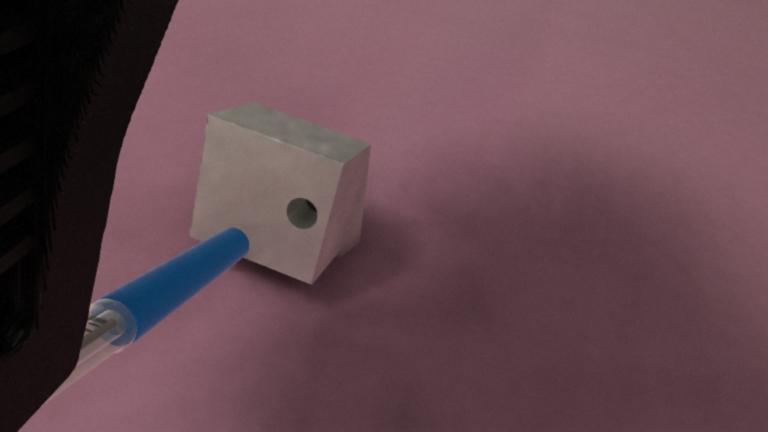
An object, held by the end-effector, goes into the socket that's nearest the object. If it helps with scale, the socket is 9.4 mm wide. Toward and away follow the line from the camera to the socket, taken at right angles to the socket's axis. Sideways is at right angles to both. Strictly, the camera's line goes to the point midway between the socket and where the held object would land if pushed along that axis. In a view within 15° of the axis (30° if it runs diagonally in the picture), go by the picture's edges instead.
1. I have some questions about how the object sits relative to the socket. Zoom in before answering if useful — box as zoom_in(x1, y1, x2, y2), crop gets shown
zoom_in(140, 150, 330, 340)
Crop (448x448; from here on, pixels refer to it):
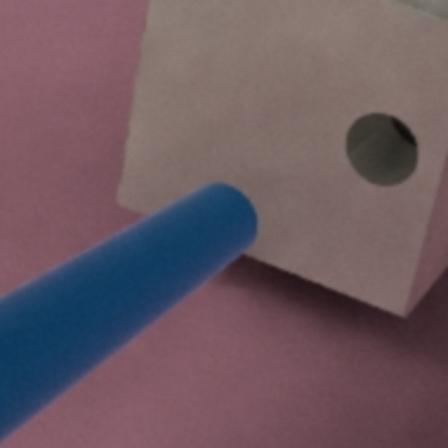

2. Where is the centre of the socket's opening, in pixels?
(381, 149)

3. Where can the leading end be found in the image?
(225, 217)

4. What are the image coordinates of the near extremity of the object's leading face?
(252, 196)

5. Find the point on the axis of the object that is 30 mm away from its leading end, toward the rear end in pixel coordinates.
(38, 341)

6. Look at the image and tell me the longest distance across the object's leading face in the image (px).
78 px

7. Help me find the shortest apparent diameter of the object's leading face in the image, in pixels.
66 px

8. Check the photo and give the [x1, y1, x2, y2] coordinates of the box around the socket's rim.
[345, 112, 418, 186]

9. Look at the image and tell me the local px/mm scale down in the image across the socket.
8.3

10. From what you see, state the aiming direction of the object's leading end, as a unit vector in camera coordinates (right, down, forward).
[0.21, -0.27, 0.94]

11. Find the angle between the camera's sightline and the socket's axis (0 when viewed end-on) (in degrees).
30°

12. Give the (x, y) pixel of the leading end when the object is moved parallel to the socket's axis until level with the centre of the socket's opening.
(339, 133)

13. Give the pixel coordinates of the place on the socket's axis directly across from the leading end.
(276, 237)

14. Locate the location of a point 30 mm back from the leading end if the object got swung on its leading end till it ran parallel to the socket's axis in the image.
(32, 359)

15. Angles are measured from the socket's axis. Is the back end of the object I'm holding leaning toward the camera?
Yes.

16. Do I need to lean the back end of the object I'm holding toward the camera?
No.

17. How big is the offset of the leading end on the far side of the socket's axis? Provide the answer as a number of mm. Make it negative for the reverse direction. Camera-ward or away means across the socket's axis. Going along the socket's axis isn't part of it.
+3
